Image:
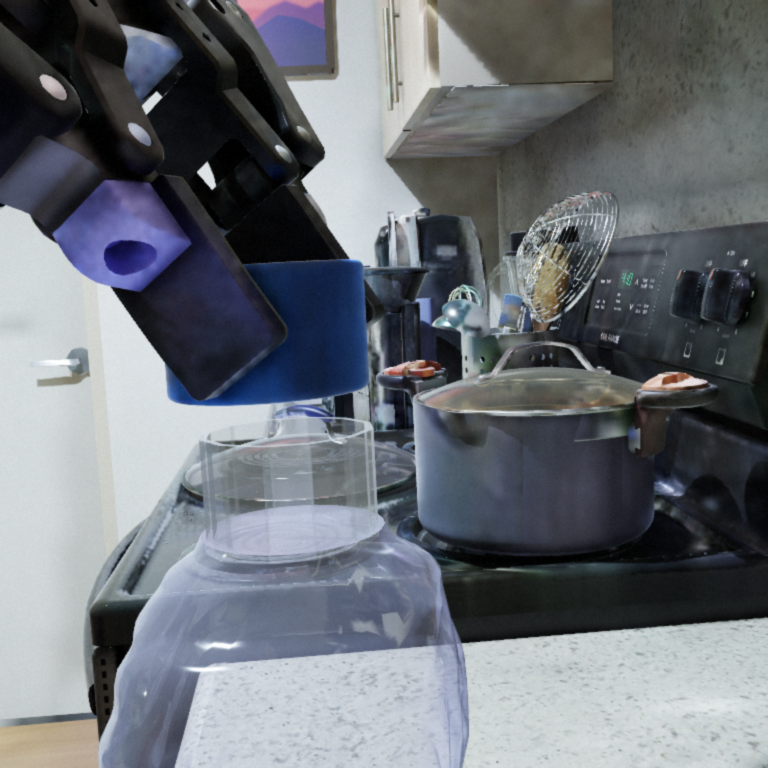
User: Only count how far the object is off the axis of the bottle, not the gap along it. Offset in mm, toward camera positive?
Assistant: -3.1 mm
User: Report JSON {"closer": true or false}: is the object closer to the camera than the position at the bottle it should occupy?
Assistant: {"closer": false}
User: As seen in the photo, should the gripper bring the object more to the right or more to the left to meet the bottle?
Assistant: It should bring it more to the right.
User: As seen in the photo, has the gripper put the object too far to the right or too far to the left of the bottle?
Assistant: It has put it too far to the left.
